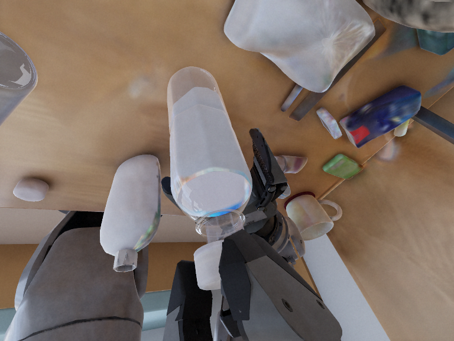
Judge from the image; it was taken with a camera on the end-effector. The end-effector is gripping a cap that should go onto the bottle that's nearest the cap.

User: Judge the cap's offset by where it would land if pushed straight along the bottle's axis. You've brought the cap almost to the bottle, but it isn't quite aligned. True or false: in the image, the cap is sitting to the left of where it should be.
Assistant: True
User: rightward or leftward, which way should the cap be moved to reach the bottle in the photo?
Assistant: rightward
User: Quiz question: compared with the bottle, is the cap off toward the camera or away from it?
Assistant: Toward it
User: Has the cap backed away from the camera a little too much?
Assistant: No
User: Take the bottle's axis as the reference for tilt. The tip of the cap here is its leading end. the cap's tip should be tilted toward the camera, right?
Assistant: no
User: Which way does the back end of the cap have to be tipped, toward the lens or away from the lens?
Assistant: Toward the lens
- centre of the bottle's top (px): [227, 243]
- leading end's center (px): [219, 249]
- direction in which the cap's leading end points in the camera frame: [-0.21, -0.76, 0.61]
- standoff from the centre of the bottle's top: 0.0038 m
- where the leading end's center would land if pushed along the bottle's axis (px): [218, 243]
